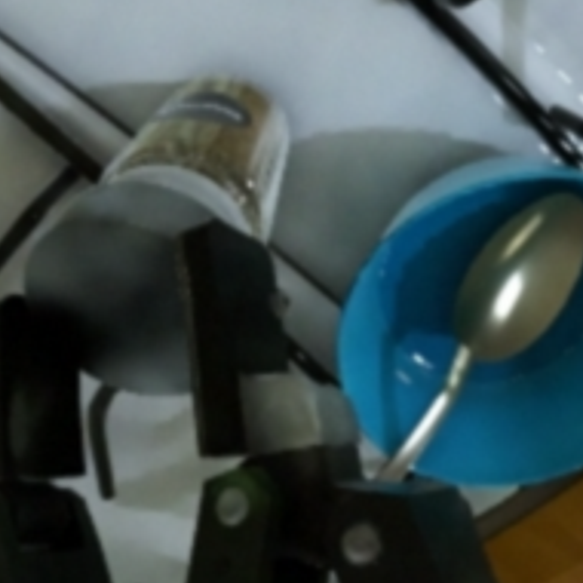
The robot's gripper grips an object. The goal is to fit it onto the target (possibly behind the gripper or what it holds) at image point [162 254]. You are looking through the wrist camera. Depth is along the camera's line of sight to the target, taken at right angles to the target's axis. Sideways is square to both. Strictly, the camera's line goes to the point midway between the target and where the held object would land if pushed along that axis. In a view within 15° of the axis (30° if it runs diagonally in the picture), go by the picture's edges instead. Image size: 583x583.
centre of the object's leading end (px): (149, 274)
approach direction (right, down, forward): [0.27, -0.48, 0.83]
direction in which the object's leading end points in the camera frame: [0.32, -0.60, 0.73]
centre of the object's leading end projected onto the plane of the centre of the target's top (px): (160, 254)
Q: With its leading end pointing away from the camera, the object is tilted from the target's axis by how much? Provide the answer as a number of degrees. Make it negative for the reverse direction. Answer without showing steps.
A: -9.5
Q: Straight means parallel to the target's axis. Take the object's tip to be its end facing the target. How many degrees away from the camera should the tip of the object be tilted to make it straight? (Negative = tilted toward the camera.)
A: 9.5°
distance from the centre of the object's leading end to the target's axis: 0.4 mm
